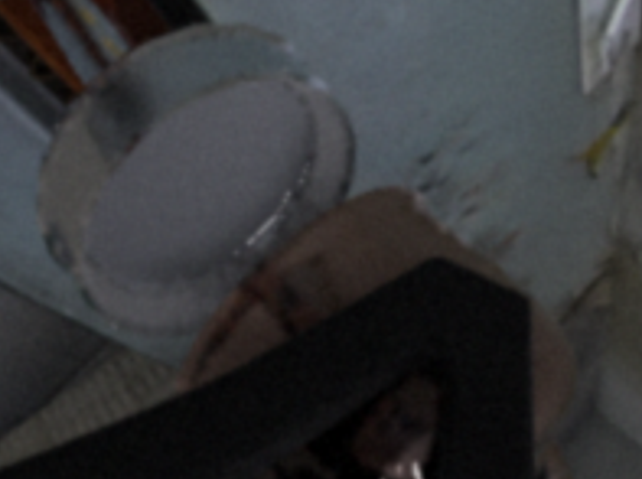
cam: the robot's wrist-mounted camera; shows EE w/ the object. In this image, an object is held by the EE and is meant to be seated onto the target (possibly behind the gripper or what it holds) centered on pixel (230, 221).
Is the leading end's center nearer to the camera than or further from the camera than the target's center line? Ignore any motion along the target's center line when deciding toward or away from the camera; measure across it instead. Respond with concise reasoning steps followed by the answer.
Leading end at (310, 317), target at (230, 221)
Gap along the axis ≈ 12.7 mm
Pushed straight on, it lands at (268, 269)
Its miss has a component of 61.2 px further from the camera
Scale that way ≈ 3.47 px/mm
Offset = 61.2 / 3.47 = 17.6 mm
Answer: Further

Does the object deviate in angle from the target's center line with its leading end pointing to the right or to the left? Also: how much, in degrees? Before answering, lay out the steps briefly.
Leading end at (310, 317)
20 mm back along its center line: (394, 400)
If it were straight, that would be at (389, 401)
The difference has a component of 4.1 px to the right
At about 6.3 px/mm, that's 4.1 / 6.3 = 0.7 mm
Its back end leans asin(0.7 / 20) = 2° that way, so its leading end points to the left
Answer: 2° left

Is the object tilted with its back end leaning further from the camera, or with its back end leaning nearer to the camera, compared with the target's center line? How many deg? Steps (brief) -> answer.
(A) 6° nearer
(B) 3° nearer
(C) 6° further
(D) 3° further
If it were straight, the object would be seen about 63° from end-on
It's seen about 69° from end-on
Its back end leans 69 - 63 = 6° further from the camera, so its leading end points nearer to the camera
Answer: C

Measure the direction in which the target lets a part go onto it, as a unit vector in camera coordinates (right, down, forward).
[-0.68, -0.54, 0.50]

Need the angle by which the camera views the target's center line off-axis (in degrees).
52

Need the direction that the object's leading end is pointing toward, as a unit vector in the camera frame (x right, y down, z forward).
[-0.72, -0.58, 0.39]
